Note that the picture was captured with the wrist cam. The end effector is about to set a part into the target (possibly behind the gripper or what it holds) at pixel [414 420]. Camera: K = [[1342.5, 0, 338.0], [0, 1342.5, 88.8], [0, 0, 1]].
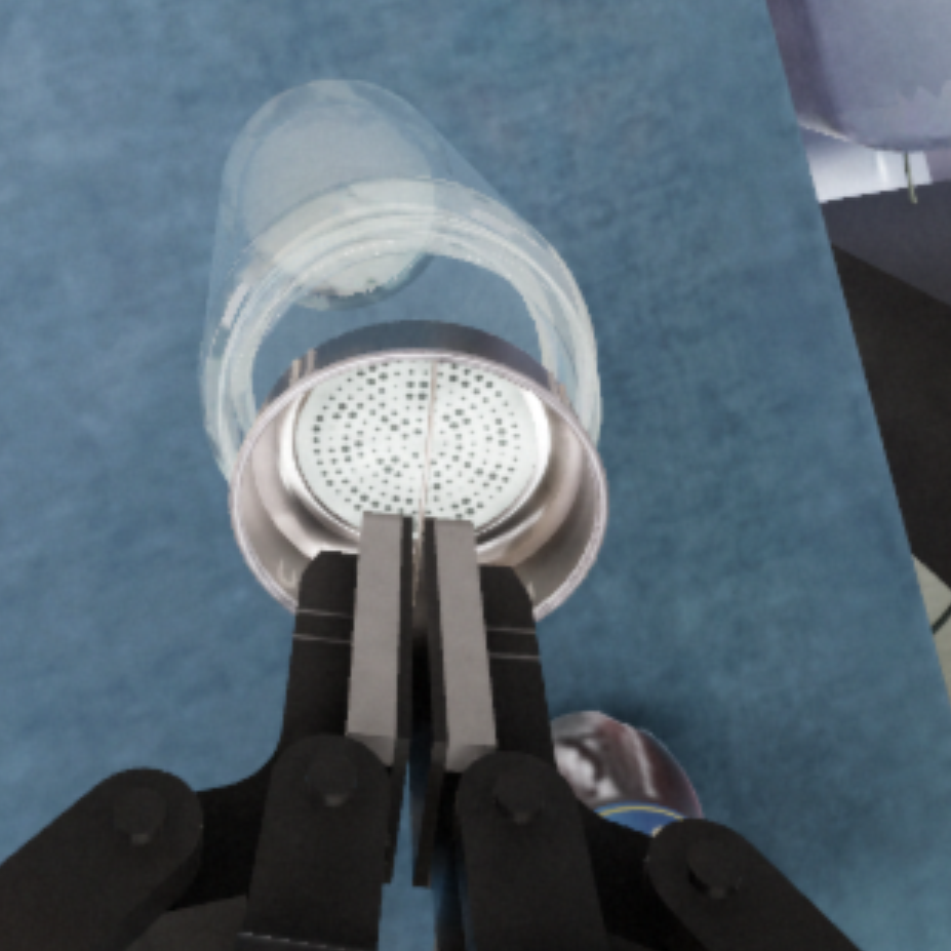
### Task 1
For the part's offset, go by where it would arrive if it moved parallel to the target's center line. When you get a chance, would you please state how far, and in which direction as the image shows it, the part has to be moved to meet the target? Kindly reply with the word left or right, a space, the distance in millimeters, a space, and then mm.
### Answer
right 0.9 mm
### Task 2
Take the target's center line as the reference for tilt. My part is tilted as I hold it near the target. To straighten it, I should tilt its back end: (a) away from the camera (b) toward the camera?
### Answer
b
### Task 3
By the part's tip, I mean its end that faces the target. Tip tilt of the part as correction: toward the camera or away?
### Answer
As correction, the tip should be tilted 13.6° away from the camera.
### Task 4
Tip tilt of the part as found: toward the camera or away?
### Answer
As found, the tip is tilted 13.6° toward the camera.
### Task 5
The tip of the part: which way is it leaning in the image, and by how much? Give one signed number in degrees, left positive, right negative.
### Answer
-11.1°
